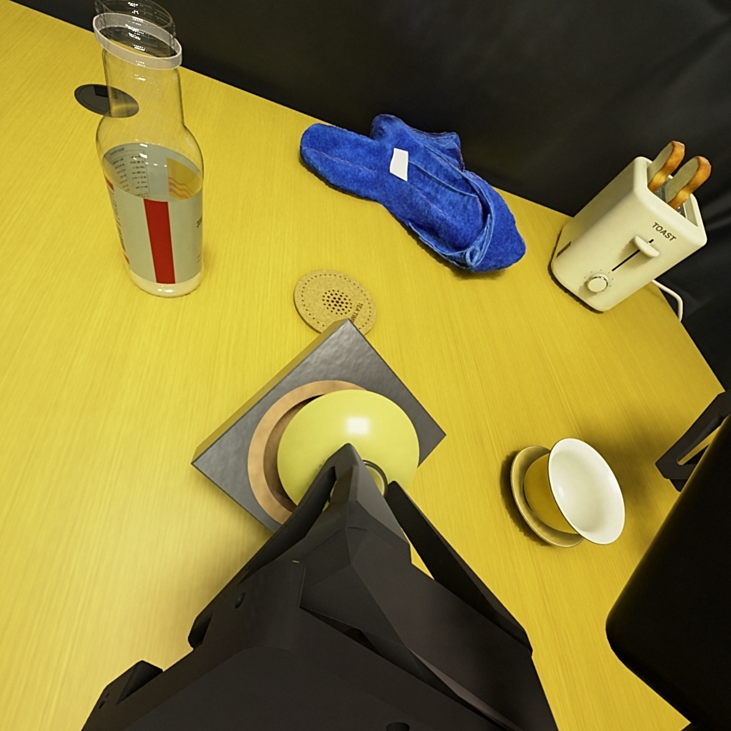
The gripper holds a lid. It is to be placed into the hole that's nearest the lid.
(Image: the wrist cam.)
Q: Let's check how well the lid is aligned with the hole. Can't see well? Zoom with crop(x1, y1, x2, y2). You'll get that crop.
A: crop(180, 310, 470, 600)
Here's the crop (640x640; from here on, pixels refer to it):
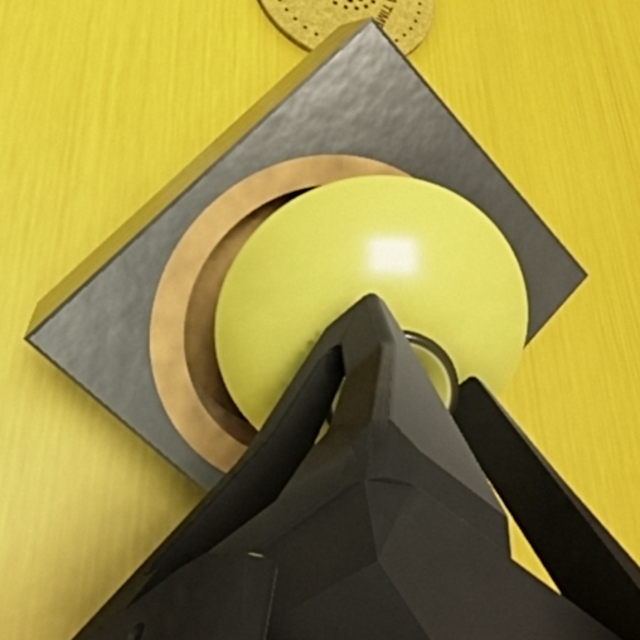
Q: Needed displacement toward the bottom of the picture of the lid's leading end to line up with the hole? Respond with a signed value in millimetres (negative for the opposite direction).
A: 7.9
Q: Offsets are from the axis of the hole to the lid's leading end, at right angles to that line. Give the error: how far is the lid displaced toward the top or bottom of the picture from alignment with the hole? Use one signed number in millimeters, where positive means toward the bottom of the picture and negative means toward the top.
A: -7.9 mm
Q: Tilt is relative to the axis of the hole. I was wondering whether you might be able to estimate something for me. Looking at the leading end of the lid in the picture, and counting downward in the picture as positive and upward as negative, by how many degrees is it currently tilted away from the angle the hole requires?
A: -8°
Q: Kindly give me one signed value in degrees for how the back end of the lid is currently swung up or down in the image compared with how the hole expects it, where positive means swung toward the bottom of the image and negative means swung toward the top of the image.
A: +8°
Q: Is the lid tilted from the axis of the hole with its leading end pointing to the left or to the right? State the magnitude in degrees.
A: right, 12°
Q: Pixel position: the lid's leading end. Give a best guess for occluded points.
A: (375, 325)
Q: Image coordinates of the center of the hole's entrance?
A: (328, 323)
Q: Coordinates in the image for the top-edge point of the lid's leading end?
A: (377, 174)
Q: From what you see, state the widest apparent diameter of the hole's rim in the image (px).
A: 288 px
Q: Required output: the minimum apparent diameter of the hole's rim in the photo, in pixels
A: 258 px
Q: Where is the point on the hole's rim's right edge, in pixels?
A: (455, 309)
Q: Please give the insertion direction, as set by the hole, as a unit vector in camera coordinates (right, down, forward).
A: [-0.35, -0.05, 0.94]
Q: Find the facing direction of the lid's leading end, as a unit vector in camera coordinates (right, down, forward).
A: [-0.15, -0.19, 0.97]
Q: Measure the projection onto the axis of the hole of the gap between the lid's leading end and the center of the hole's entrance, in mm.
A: 29.7 mm
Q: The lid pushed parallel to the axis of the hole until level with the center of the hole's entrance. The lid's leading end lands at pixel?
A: (342, 293)
